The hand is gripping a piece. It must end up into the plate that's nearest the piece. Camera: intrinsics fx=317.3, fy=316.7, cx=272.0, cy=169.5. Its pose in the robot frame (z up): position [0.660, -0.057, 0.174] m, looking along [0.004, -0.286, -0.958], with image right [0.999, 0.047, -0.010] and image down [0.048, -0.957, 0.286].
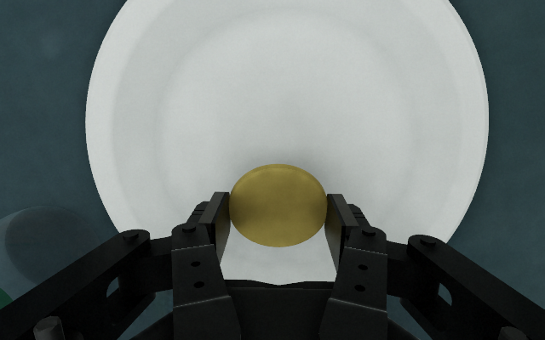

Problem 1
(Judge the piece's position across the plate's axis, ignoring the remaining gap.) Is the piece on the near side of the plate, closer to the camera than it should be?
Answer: No

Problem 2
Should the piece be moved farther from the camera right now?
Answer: No

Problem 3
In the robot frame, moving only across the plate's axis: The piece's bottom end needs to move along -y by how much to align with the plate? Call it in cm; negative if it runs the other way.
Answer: -2.27

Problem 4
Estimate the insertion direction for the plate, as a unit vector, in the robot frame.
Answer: [0.00, 0.00, -1.00]

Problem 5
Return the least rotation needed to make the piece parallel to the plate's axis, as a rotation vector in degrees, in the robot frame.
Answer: [-15, 0, 0]

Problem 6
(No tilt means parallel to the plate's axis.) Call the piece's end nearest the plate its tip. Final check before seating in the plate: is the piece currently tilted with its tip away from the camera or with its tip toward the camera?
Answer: It is tilted with its tip 15° toward the camera.

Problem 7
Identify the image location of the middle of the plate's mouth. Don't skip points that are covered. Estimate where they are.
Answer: (286, 157)

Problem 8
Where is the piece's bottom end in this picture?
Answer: (278, 204)

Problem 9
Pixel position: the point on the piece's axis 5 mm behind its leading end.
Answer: (277, 210)

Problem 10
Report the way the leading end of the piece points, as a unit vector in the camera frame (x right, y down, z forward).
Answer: [0.02, -0.52, 0.85]

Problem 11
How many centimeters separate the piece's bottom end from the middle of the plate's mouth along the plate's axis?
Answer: Can't tell exactly when looking along the axis: probably 0.00 to 1.30 cm. A look from the side would help.

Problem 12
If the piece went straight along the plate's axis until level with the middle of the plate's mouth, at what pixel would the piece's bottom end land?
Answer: (277, 199)

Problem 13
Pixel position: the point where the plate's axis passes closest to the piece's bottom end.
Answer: (286, 161)

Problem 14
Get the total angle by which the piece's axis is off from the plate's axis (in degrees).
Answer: 15°
